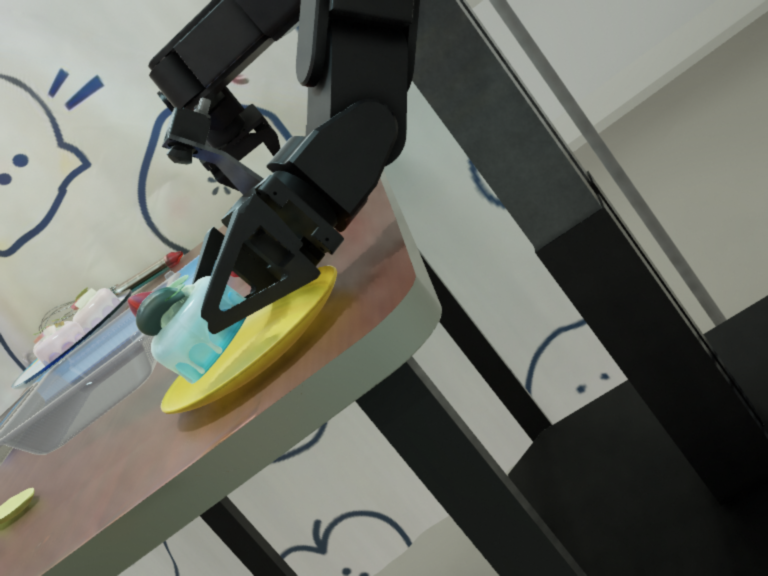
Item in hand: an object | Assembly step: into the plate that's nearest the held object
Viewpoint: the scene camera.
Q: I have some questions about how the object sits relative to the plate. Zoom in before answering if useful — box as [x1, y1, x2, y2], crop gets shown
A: [20, 196, 400, 576]
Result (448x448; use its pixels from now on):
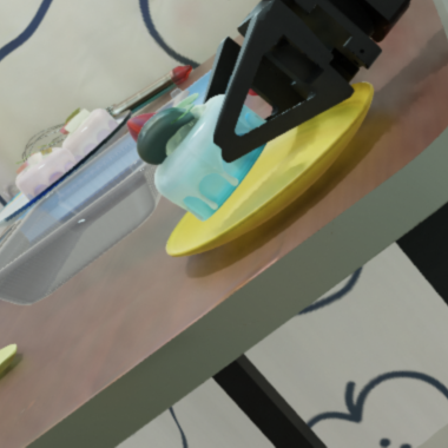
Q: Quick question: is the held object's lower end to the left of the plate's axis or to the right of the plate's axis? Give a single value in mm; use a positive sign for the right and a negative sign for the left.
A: -17.0
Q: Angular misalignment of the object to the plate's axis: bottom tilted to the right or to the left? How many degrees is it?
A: right, 13 degrees
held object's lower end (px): [237, 173]
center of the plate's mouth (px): [269, 164]
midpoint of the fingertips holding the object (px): [206, 160]
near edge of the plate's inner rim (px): [287, 184]
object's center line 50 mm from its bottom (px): [165, 121]
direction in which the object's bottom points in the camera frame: [0.77, 0.60, 0.24]
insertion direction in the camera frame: [0.60, 0.76, 0.24]
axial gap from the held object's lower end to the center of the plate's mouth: 8.2 mm
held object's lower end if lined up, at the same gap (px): [259, 154]
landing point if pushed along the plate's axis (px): [246, 184]
